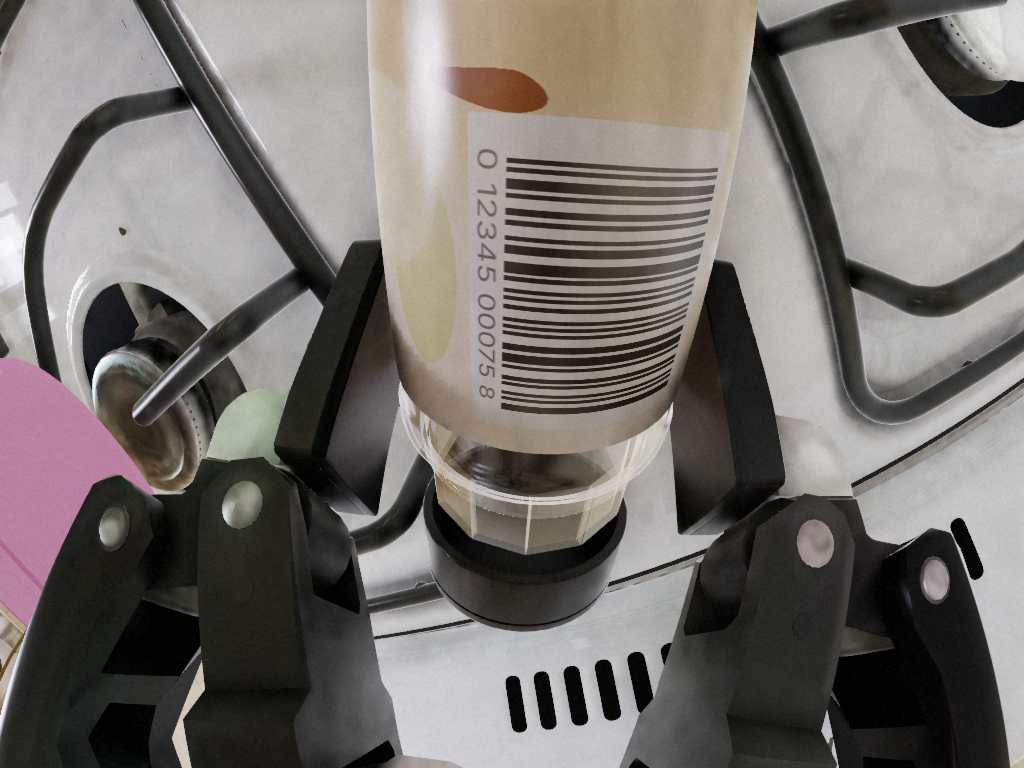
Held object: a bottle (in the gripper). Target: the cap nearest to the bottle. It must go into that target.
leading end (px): [529, 471]
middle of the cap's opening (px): [526, 500]
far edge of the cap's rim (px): [531, 444]
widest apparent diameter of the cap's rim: 188 px
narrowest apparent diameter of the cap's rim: 131 px
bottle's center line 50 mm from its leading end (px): [549, 221]
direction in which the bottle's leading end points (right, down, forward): [-0.03, 0.78, 0.63]
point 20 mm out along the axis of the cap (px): [533, 424]
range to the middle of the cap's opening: 10.2 cm
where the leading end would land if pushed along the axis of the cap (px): [526, 506]

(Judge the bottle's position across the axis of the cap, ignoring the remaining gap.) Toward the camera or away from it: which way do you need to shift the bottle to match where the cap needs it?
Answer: Away

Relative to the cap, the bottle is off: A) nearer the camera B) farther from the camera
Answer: A

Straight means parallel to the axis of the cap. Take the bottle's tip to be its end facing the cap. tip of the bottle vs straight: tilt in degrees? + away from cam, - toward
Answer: +9°

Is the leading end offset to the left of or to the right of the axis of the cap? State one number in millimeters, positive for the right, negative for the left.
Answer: 0.2

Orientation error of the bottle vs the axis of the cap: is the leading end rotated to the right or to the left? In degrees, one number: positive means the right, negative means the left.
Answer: 0
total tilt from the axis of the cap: 9 degrees
